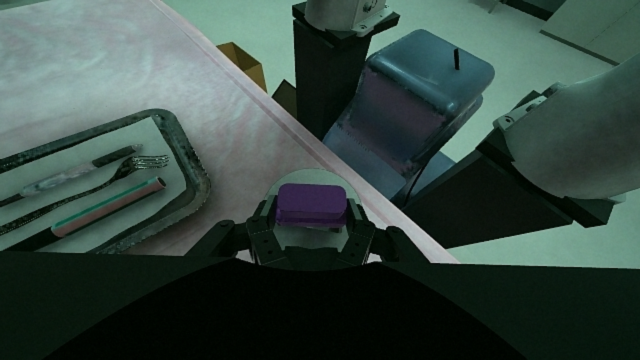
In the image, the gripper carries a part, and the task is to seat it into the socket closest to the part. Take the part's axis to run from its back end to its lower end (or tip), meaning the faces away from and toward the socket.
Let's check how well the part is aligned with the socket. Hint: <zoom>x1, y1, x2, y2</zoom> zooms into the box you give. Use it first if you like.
<zoom>250, 140, 390, 280</zoom>
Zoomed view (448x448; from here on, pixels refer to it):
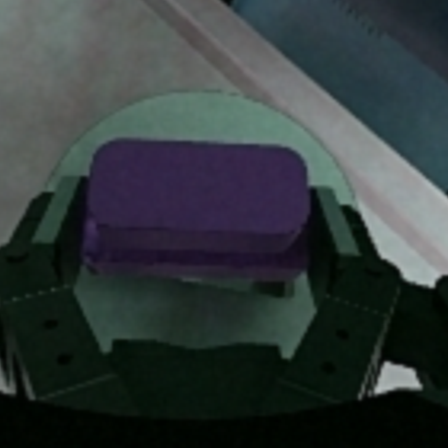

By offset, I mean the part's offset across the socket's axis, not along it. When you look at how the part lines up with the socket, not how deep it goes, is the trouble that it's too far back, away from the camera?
No

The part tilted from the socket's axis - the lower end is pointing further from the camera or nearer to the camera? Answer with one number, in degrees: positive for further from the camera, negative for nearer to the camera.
2

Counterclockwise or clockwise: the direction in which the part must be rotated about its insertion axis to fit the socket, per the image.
clockwise
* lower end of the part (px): [196, 227]
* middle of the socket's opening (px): [201, 232]
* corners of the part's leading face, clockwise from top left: [99, 175], [295, 184], [298, 281], [87, 274]
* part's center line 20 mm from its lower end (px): [198, 207]
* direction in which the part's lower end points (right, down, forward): [-0.07, 0.43, 0.90]
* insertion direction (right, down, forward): [-0.07, 0.46, 0.89]

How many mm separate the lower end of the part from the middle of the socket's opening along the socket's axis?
Hard to tell at this size: roughly 1 to 22 mm. A closer look would help.
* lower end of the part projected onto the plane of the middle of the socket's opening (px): [195, 237]
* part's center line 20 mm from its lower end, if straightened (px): [198, 205]
